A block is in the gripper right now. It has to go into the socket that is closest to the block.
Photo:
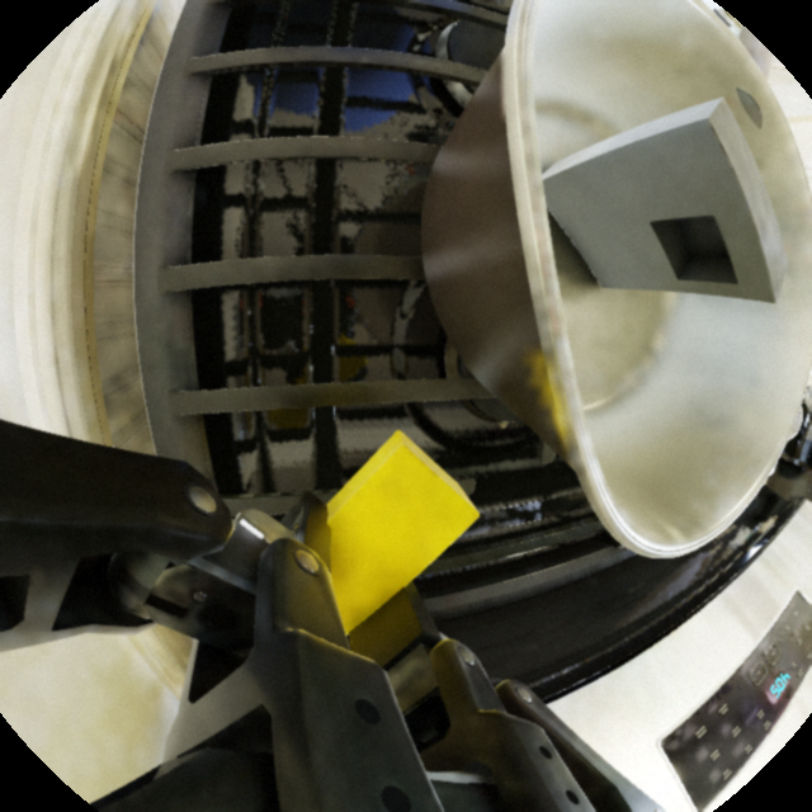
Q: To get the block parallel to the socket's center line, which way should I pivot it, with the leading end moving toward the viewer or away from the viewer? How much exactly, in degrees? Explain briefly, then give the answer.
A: If it were straight, the block would be seen about 97° from end-on
It's seen about 94° from end-on
Its rear end leans 97 - 94 = 3° toward the viewer, so its leading end points away from the viewer
So: toward, 3°

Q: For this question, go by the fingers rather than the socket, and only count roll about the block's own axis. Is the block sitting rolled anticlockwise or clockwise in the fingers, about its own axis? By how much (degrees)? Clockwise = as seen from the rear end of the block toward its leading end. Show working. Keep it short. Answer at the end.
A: Across its leading end, its midline runs from (400, 435) to (468, 497)
Square in the fingers, that would run from (401, 436) to (467, 495)
So it's rolled about 7° anticlockwise
So: anticlockwise, 7°

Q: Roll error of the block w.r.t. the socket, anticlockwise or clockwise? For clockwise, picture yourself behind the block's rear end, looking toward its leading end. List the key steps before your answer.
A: Across its leading end, its midline runs from (400, 435) to (468, 497)
Matched to the socket, that would run from (402, 438) to (464, 492)
So it's rolled about 16° anticlockwise
So: anticlockwise

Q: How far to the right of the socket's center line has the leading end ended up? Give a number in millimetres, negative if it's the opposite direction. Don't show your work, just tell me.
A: -18.6

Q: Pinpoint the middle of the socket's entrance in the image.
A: (694, 251)

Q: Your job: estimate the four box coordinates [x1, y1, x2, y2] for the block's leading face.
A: [398, 428, 481, 515]

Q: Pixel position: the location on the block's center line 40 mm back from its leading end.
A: (338, 564)

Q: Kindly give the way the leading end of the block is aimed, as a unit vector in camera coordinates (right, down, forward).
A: [0.69, -0.73, -0.01]

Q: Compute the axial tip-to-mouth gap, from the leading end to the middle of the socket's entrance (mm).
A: 112.3 mm

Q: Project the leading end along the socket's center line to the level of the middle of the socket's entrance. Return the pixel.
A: (654, 214)
